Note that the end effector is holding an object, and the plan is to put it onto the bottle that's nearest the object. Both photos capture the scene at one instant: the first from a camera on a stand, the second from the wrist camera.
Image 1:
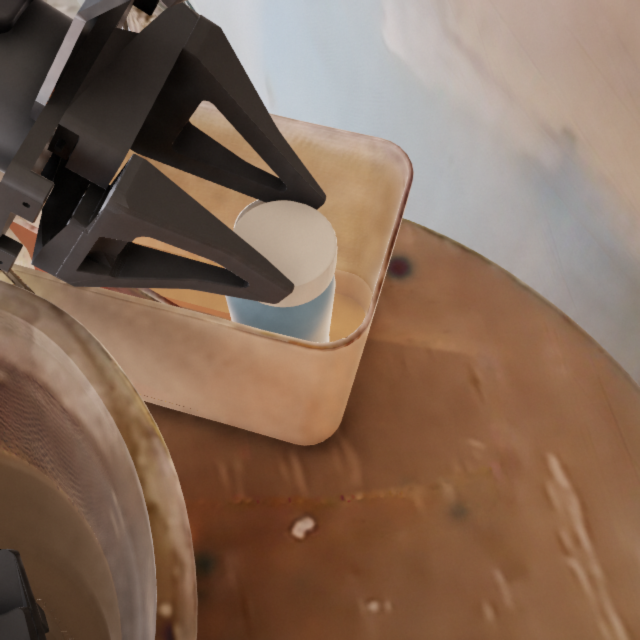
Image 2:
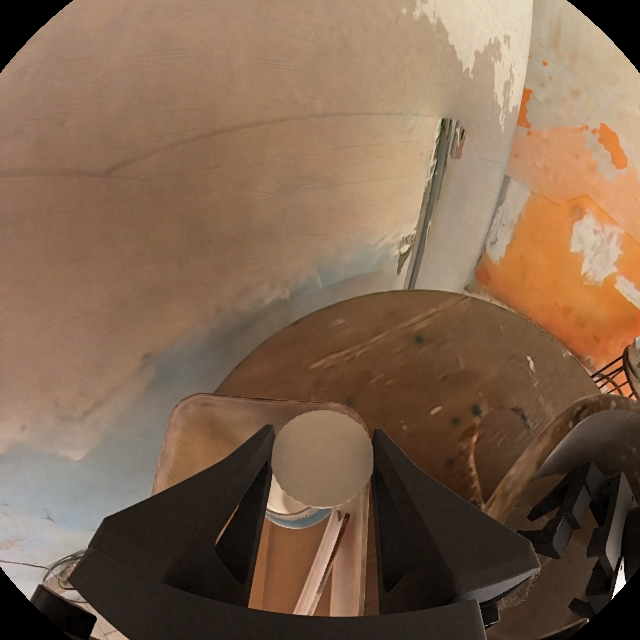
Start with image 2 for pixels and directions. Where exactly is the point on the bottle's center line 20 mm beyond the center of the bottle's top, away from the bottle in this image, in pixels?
(278, 472)
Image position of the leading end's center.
(322, 463)
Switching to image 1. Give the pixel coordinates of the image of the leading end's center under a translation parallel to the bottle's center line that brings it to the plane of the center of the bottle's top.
(283, 264)
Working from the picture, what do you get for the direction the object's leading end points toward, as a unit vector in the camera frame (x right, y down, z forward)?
[-0.02, 0.50, 0.87]
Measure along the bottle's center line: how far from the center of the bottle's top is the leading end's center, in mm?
1 mm
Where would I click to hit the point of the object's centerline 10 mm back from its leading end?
(283, 248)
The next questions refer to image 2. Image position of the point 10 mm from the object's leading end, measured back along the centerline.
(322, 458)
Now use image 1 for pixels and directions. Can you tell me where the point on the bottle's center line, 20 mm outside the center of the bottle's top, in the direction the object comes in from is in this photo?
(274, 197)
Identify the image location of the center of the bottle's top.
(276, 228)
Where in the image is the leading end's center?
(283, 262)
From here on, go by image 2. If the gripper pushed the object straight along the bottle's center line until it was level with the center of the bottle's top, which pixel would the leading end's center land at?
(322, 463)
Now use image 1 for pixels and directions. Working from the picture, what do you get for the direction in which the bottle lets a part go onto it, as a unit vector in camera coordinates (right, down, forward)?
[-0.01, 0.51, 0.86]
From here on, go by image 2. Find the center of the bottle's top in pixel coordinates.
(285, 478)
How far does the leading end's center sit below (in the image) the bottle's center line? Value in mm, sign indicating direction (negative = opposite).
-7
